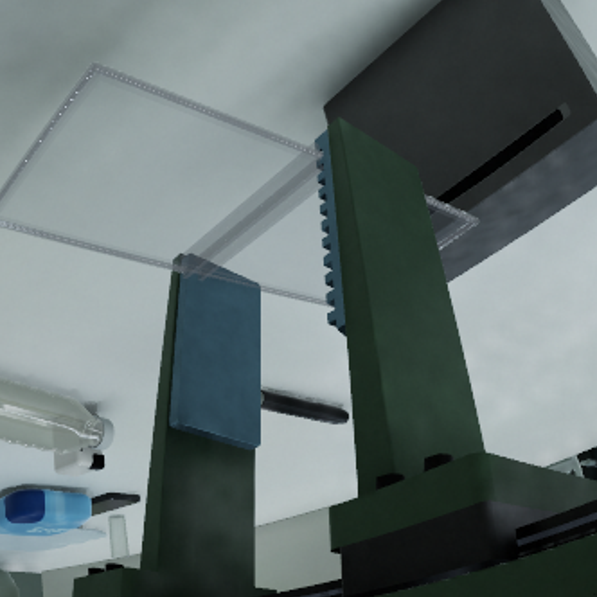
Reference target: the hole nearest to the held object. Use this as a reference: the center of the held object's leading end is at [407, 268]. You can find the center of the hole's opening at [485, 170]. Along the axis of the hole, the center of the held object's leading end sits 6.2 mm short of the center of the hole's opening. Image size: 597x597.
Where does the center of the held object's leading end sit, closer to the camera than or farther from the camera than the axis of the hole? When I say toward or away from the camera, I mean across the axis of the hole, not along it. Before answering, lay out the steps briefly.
Leading end at [407, 268], hole at [485, 170]
Gap along the axis ≈ 6.2 mm
Pushed straight in, it lands at [421, 272]
Its miss has a component of 23.0 px farther from the camera
Scale that way ≈ 2.81 px/mm
Offset = 23.0 / 2.81 = 8.2 mm
So: farther

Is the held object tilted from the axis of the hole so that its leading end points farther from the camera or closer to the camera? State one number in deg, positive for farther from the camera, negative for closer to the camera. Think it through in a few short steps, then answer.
Leading end at [407, 268]
50 mm back along its center line: [266, 229]
If it were straight, that would be at [263, 225]
The difference has a component of 3.5 px closer to the camera
At about 2.68 px/mm, that's 3.5 / 2.68 = 1.3 mm
Its back end leans asin(1.3 / 50) = 1° that way, so its leading end points farther from the camera
So: 1

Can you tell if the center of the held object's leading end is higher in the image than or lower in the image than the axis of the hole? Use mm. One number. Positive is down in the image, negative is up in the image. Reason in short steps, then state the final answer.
Leading end at [407, 268], hole at [485, 170]
Gap along the axis ≈ 6.2 mm
Pushed straight in, it lands at [421, 272]
Its miss has a component of 118.4 px down in the image
Scale that way ≈ 3.69 px/mm
Offset = 118.4 / 3.69 = 32.1 mm
So: 32.1

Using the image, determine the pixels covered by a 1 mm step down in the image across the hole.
3.7

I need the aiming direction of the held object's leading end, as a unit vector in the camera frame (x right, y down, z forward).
[0.76, 0.26, 0.60]
